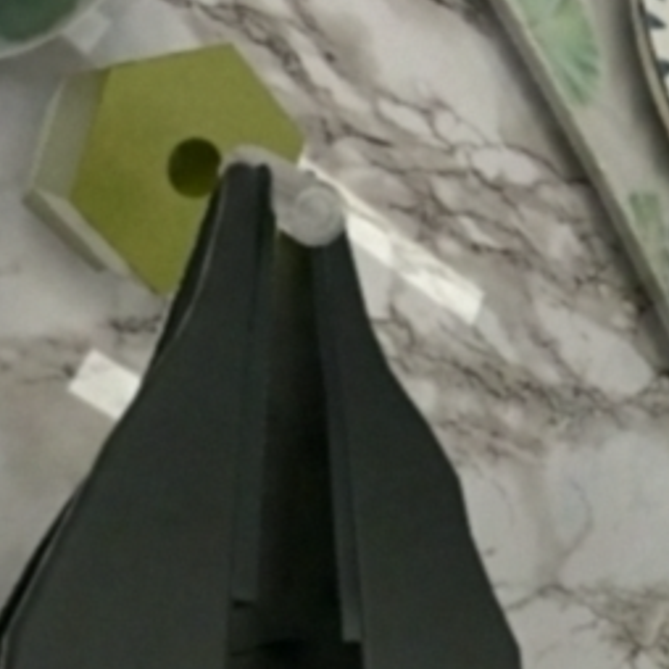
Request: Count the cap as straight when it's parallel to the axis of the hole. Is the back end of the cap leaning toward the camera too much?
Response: Yes
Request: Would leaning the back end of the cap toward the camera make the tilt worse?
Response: Yes
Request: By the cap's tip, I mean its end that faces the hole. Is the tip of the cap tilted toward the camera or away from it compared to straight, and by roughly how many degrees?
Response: Away from the camera, 13°
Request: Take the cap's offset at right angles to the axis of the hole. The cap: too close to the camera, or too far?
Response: Too close
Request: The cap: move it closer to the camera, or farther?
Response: Farther
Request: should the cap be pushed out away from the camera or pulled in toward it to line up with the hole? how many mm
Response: pushed out away from the camera, 4.9 mm
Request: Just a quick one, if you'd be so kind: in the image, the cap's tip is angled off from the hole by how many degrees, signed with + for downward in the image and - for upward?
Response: -6°
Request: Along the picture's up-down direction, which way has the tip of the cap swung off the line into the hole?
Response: Upward
